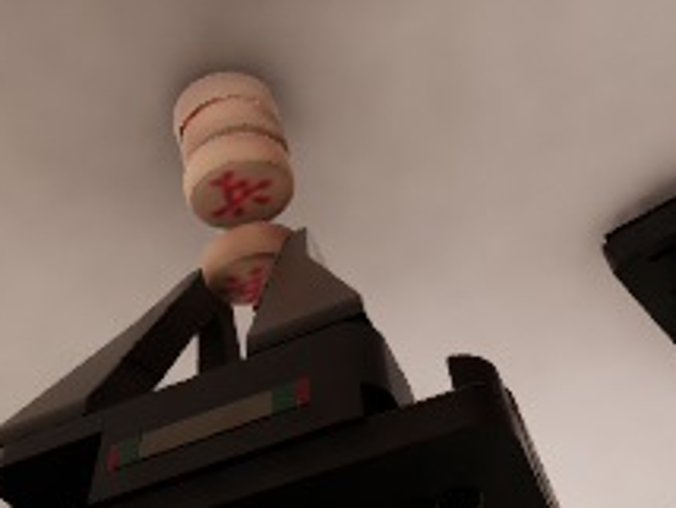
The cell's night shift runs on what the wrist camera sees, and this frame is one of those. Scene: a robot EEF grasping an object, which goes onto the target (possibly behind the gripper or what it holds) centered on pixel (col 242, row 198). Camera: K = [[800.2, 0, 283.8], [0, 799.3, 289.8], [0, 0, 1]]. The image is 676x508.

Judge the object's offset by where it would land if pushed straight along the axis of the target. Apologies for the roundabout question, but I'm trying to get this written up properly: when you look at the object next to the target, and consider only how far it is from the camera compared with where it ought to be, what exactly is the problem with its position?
It's too far from the camera
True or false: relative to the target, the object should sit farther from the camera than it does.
False
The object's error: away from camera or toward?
Away from the camera.
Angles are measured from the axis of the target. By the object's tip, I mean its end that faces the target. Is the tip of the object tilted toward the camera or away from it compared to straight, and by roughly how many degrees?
Toward the camera, 5°
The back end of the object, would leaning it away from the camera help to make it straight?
No
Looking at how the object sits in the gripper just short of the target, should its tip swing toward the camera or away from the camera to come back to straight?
Its tip should swing 5° away from the camera.
